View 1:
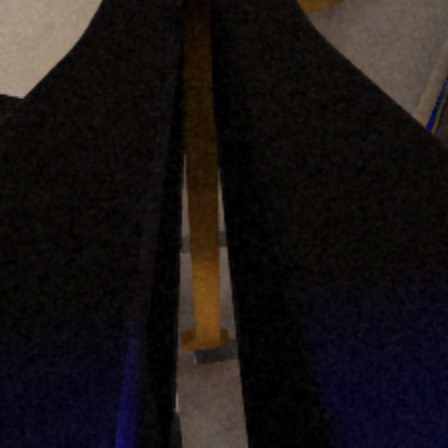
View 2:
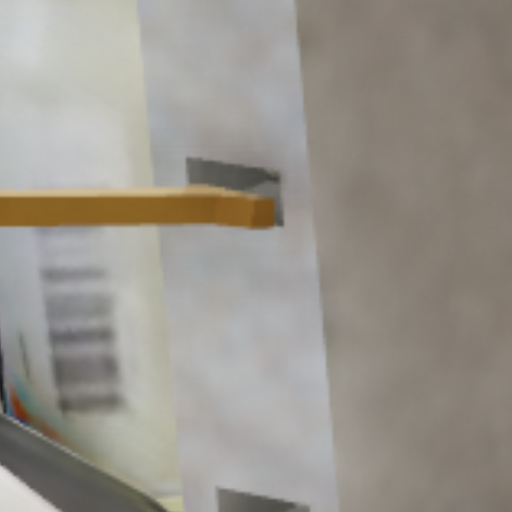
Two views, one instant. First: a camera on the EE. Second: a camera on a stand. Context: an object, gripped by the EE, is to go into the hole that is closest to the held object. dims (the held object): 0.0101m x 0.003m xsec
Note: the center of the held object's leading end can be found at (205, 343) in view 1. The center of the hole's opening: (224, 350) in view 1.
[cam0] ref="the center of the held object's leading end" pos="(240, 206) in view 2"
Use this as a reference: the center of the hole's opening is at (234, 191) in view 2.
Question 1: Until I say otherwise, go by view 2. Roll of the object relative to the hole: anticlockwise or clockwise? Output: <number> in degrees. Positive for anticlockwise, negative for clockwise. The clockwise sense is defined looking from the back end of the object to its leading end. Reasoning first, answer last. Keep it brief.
Across its leading end, its midline runs from (238, 221) to (241, 191)
Matched to the hole, that would run from (239, 221) to (241, 191)
So it's rolled about 1° clockwise
Final answer: -1

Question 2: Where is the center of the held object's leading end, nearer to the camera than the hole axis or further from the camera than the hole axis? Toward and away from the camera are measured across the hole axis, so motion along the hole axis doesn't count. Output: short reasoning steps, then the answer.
View 2: leading end at (240, 206), hole at (234, 191)
View 1: leading end at (205, 343), hole at (224, 350)
Let g be the gap along the axis, d the offset away from view 2's camera, and s the offset downward in view 2
s ≈ 1.6 mm
In view 2 it looks 0.0 mm out along the axis: 0.71 g + 0.7 d = 0.0
In view 1 it looks -3.5 mm across the axis (right is positive): 0.93 d - 0.37 s = -3.5
Solving: g = 3.1 mm, d = -3.1 mm
Final answer: nearer
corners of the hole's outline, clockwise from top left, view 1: (192, 344), (252, 336), (256, 356), (194, 364)
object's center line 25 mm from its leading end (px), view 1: (203, 292)
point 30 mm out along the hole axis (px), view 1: (208, 260)
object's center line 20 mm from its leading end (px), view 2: (97, 208)
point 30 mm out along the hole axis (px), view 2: (33, 270)
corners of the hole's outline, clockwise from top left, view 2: (184, 156), (279, 171), (284, 227), (189, 211)
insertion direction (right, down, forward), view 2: [0.71, -0.25, 0.65]
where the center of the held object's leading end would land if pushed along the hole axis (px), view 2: (260, 198)
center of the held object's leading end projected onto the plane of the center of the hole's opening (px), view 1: (207, 351)

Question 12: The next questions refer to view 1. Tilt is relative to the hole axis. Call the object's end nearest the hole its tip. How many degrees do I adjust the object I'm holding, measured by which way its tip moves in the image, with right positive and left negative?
3°
